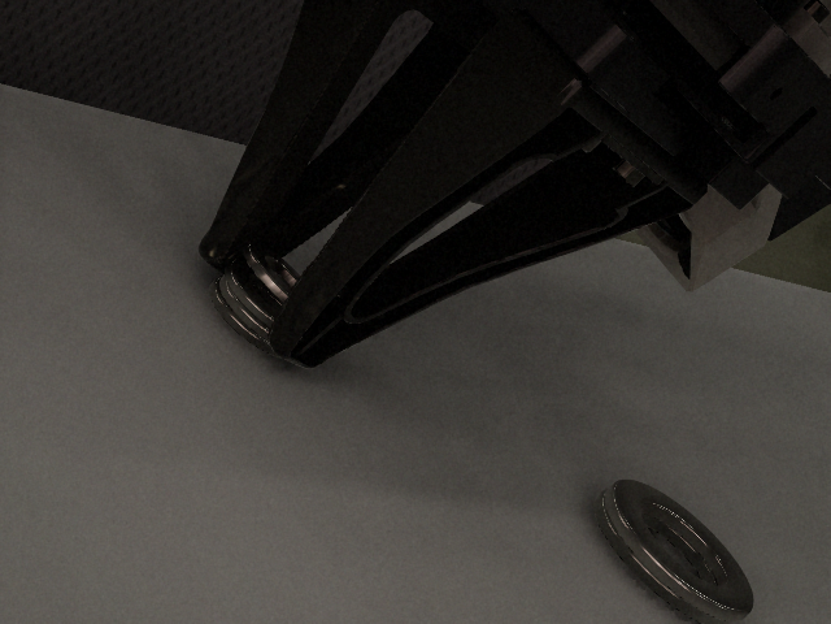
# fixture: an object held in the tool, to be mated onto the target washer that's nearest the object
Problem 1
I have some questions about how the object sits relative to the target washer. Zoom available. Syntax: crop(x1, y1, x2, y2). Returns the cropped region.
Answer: crop(210, 180, 410, 380)
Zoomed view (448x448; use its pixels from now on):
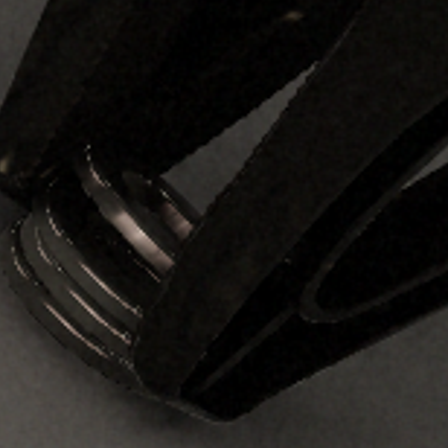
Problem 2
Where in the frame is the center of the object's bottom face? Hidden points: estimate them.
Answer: (157, 237)
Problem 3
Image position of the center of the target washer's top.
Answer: (145, 257)
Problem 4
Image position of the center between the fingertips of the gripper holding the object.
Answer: (90, 293)
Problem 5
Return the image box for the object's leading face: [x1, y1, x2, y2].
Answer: [67, 147, 247, 328]
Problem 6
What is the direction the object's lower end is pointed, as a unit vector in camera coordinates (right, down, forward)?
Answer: [-0.70, 0.69, 0.17]
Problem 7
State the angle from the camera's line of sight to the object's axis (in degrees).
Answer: 78°
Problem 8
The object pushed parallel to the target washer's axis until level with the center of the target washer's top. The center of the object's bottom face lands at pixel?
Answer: (141, 256)
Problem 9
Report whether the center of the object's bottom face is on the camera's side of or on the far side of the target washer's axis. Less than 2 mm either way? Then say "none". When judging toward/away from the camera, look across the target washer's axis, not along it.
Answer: none
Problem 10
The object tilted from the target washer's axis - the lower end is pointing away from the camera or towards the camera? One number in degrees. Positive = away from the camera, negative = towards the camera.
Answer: -8
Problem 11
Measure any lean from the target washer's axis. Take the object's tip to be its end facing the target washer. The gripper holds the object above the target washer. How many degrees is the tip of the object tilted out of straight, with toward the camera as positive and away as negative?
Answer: +8°
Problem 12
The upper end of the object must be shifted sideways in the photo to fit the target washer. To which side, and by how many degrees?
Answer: Left, 5°
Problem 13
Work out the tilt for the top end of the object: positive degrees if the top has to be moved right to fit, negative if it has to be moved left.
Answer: -5°
